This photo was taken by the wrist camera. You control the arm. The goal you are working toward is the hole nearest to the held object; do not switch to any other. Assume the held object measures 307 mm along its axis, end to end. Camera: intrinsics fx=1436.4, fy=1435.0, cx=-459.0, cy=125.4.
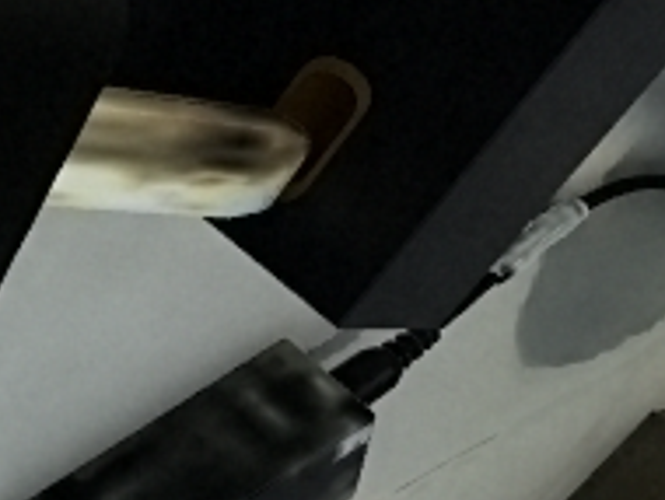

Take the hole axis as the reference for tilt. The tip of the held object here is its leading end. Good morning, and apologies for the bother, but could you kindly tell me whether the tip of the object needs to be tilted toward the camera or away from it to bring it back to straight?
Away
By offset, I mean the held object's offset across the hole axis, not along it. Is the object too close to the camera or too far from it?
Too far
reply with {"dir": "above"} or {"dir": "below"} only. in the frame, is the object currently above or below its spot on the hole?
{"dir": "below"}
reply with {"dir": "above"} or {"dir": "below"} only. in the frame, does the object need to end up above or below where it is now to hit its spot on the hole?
{"dir": "above"}
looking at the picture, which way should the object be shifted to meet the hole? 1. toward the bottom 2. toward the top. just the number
2
